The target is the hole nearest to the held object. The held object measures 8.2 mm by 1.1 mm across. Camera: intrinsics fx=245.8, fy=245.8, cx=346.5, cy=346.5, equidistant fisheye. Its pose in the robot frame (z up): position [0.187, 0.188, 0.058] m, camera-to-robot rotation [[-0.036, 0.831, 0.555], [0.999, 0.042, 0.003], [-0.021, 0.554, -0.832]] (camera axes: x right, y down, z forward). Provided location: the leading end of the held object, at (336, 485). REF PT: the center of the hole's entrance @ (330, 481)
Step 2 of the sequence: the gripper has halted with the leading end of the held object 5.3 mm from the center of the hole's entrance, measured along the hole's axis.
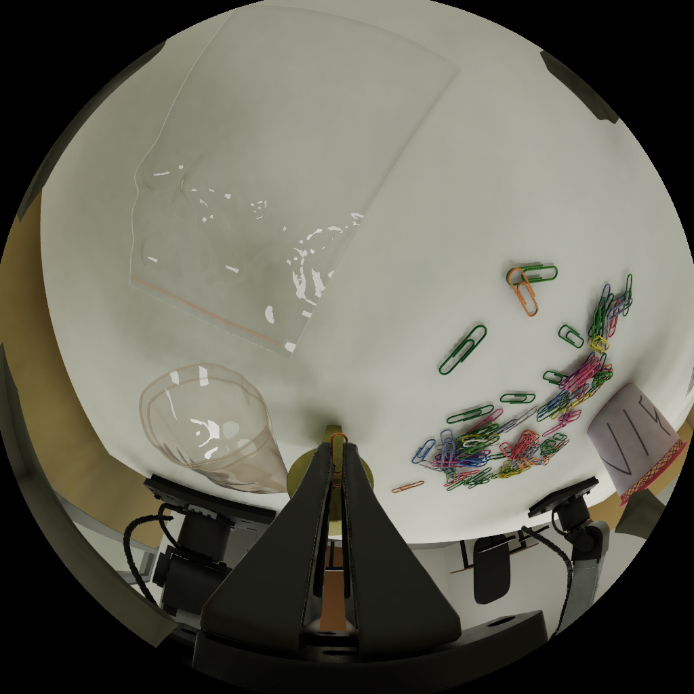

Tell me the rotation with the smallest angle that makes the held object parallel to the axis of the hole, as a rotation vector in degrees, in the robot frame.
[0, 18, 0]
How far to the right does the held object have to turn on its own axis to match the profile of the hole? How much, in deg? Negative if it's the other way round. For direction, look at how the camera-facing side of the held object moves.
2
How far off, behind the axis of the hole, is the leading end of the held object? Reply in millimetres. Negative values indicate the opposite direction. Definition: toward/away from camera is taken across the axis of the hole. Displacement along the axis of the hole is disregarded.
-5
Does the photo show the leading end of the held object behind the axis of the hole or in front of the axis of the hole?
In front
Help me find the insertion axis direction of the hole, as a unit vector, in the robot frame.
[1.00, 0.00, 0.00]
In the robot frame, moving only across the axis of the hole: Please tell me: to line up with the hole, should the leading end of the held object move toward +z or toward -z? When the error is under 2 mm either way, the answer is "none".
-z
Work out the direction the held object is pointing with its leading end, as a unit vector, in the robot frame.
[0.95, 0.01, 0.30]
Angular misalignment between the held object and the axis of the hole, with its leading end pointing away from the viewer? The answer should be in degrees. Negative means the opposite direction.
-18
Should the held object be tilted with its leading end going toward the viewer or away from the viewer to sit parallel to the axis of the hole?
Away
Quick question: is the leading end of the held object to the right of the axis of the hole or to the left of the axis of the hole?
Right
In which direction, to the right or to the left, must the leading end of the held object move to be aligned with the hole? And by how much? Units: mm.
Left, 3 mm
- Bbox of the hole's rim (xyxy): [319, 478, 340, 483]
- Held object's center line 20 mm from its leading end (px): (337, 454)
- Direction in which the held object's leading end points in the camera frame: [-0.04, 0.96, 0.28]
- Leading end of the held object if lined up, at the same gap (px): (329, 476)
